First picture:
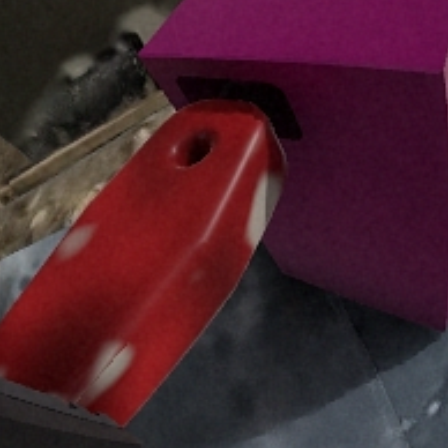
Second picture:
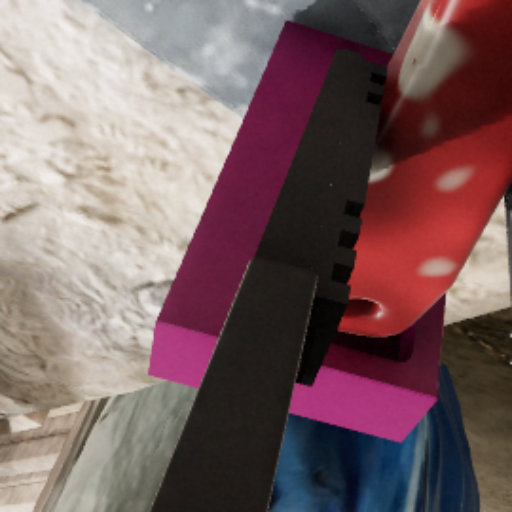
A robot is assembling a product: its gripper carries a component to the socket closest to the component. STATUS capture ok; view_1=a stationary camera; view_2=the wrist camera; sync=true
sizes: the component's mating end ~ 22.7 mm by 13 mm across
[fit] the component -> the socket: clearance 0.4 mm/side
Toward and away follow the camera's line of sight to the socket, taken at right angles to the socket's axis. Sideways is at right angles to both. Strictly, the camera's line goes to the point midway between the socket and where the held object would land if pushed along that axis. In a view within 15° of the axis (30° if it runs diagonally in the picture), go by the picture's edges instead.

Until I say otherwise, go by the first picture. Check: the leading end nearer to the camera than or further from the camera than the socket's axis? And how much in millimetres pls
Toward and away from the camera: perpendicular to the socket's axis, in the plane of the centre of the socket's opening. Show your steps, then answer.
The first picture: leading end at (243, 120), socket at (236, 107)
The second picture: leading end at (351, 304), socket at (360, 316)
Let g be the gap along the axis, d the offset away from the first picture's camera, and s the offset to the right in the first picture
s ≈ 2.3 mm
In the first picture it looks 1.3 mm out along the axis: 0.86 g + 0.51 d - 0.01 s = 1.3
In the second picture it looks 1.0 mm out along the axis: 0.49 g + 0.78 d + 0.38 s = 1.0
Solving: g = 2.3 mm, d = -1.3 mm
Final answer: Nearer, 1.3 mm
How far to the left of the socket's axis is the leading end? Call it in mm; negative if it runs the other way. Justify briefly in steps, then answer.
Leading end at (243, 120), socket at (236, 107)
Gap along the axis ≈ 2.3 mm
Pushed straight in, it lands at (249, 111)
Its miss has a component of 13.2 px to the right
Scale that way ≈ 5.75 px/mm
Offset = 13.2 / 5.75 = 2.3 mm
Final answer: -2.3
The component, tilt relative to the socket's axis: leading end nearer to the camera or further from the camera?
Further
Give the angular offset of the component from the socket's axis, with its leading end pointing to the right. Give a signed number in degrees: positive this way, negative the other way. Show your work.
Leading end at (243, 120)
30 mm back along its center line: (141, 265)
If it were straight, that would be at (145, 269)
The difference has a component of 6.0 px to the left
At about 6.74 px/mm, that's 6.0 / 6.74 = 0.9 mm
Its back end leans asin(0.9 / 30) = 2° that way, so its leading end points to the right
Final answer: 2
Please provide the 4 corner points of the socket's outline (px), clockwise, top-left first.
(171, 75), (280, 83), (306, 142), (203, 124)
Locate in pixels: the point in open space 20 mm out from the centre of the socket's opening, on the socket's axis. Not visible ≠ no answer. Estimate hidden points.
(176, 198)
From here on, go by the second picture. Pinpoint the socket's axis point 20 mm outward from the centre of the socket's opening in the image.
(387, 265)
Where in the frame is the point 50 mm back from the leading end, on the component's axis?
(426, 164)
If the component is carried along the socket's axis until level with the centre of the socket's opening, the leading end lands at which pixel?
(348, 309)
